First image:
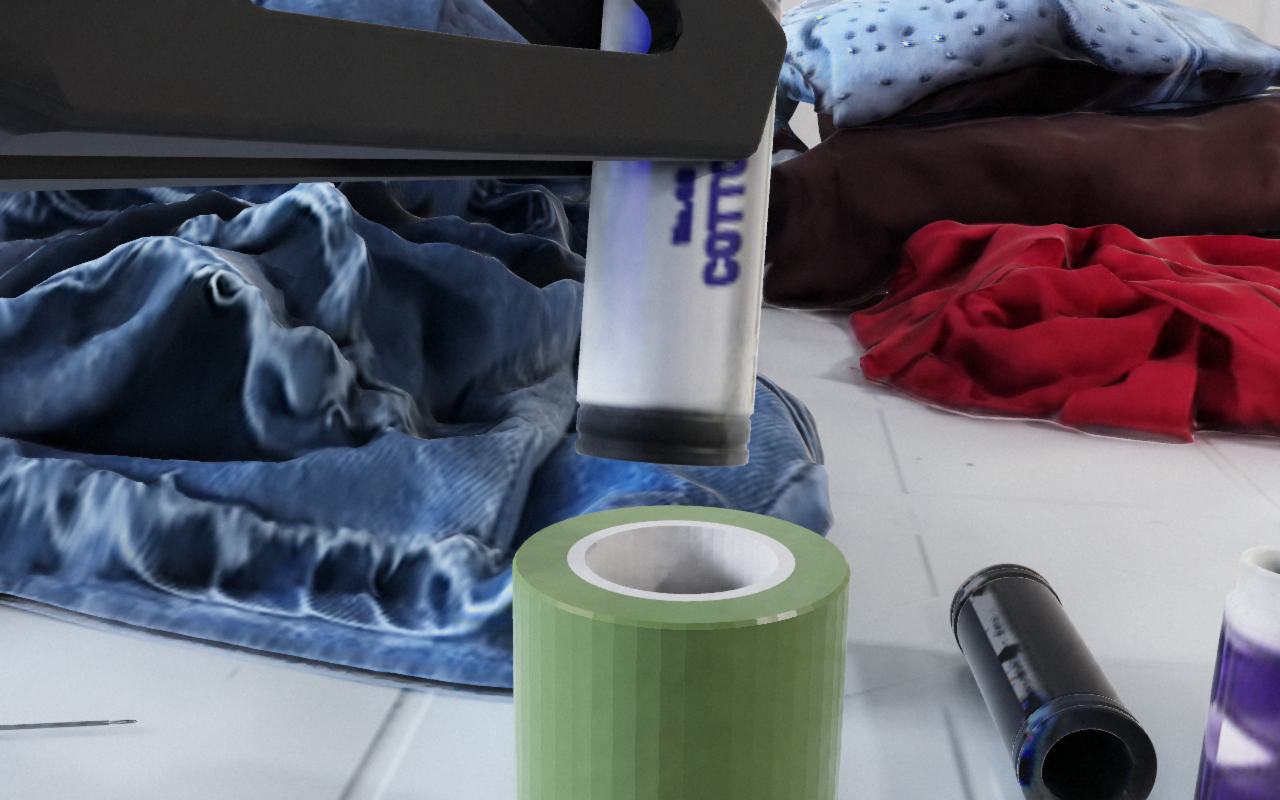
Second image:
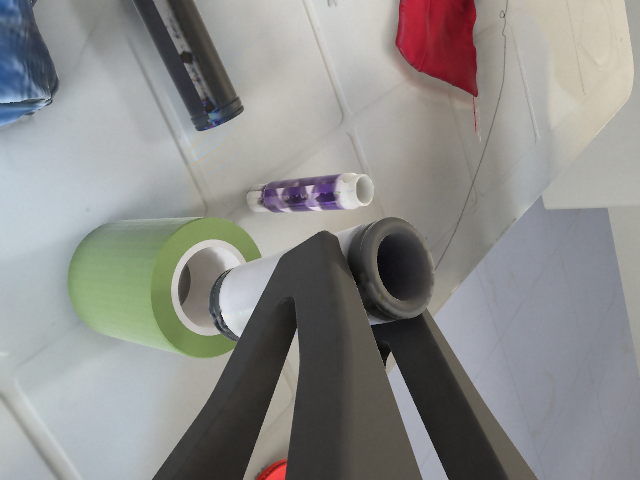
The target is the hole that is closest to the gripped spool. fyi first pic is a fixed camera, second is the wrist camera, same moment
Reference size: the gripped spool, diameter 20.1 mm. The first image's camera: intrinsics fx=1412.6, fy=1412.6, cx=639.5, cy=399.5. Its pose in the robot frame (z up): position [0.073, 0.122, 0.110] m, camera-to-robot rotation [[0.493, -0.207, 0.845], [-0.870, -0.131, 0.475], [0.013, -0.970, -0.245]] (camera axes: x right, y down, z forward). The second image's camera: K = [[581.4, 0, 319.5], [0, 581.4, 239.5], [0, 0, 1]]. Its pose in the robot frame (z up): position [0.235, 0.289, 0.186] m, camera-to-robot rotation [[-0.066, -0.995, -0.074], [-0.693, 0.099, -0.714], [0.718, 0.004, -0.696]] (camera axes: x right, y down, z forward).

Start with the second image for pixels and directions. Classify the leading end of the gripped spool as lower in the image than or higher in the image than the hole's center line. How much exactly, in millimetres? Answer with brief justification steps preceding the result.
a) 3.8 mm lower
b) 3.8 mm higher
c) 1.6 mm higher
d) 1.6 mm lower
Leading end at (240, 304), hole at (213, 287)
Gap along the axis ≈ 13.0 mm
Pushed straight in, it lands at (211, 300)
Its miss has a component of 13.6 px down in the image
Scale that way ≈ 3.61 px/mm
Offset = 13.6 / 3.61 = 3.8 mm
Answer: a

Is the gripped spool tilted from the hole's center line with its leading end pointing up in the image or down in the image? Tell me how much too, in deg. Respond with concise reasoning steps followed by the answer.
Leading end at (240, 304)
50 mm back along its center line: (376, 272)
If it were straight, that would be at (394, 324)
The difference has a component of 49.5 px up in the image
At about 4.99 px/mm, that's 49.5 / 4.99 = 9.9 mm
Its rear end leans asin(9.9 / 50) = 11° that way, so its leading end points down in the image
Answer: Down, 11°

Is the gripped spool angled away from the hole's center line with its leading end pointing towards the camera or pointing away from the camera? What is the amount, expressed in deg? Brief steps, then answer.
If it were straight, the gripped spool would be seen about 39° from end-on
It's seen about 33° from end-on
Its rear end leans 39 - 33 = 6° towards the camera, so its leading end points away from the camera
Answer: Away, 6°
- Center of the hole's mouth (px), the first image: (681, 557)
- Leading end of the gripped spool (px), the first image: (661, 458)
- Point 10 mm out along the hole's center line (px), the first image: (682, 476)
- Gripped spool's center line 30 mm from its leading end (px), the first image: (679, 193)
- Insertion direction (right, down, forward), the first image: [-0.01, 0.97, 0.24]
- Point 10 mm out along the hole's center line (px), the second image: (235, 289)
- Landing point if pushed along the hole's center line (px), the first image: (659, 565)

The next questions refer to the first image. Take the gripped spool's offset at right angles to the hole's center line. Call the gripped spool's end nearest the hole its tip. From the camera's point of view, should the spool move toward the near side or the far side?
Toward the far side.

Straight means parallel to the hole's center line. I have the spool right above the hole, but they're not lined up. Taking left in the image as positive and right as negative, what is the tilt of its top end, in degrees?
-3°

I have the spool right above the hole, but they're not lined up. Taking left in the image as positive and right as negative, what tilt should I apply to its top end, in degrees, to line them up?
3°
